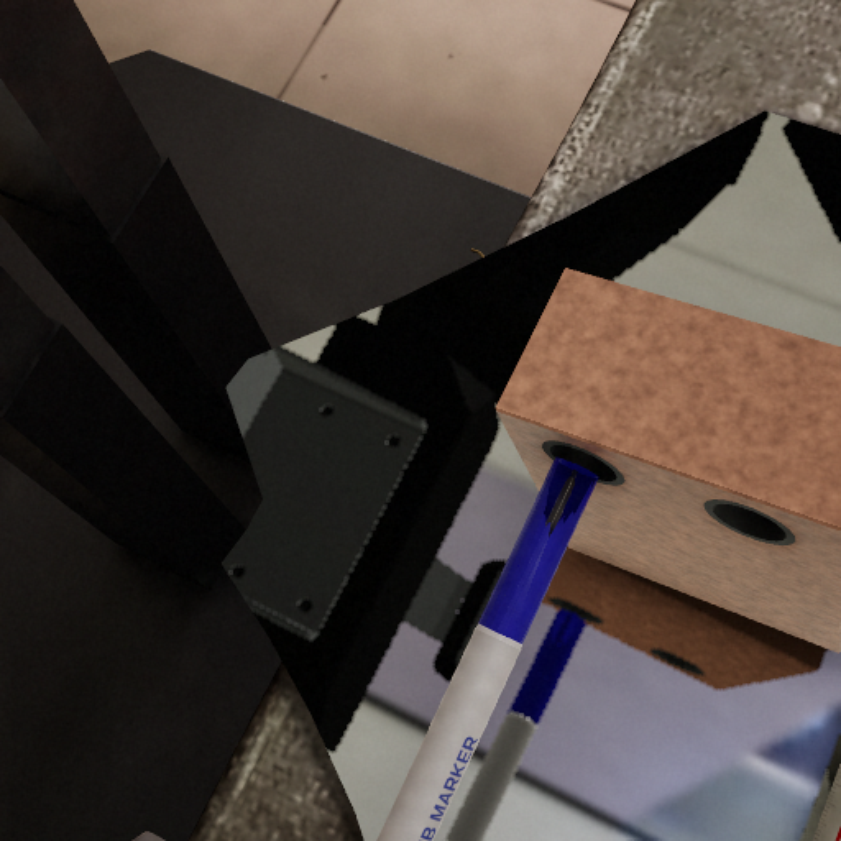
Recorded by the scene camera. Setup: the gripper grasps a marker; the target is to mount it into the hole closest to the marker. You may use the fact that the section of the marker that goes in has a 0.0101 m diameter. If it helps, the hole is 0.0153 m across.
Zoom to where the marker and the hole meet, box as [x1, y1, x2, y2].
[480, 410, 710, 640]
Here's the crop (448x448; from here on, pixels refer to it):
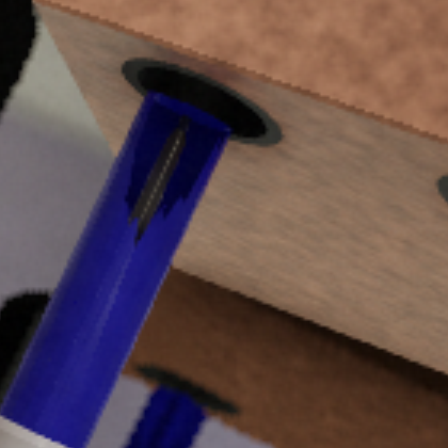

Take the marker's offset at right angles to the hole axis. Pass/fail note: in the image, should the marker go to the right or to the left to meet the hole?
To the right

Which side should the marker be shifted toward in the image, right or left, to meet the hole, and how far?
Right, 1 mm

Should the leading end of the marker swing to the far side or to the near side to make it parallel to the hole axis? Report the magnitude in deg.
8 degrees to the far side

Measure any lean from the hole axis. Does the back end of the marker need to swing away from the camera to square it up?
No

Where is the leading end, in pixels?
(189, 111)

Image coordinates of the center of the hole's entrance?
(201, 102)

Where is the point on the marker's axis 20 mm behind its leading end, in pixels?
(112, 279)

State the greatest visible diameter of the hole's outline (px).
142

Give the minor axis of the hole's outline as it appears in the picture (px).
41

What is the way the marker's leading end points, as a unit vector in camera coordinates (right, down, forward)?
[0.43, -0.89, 0.12]

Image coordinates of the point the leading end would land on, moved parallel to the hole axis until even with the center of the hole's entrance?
(197, 94)
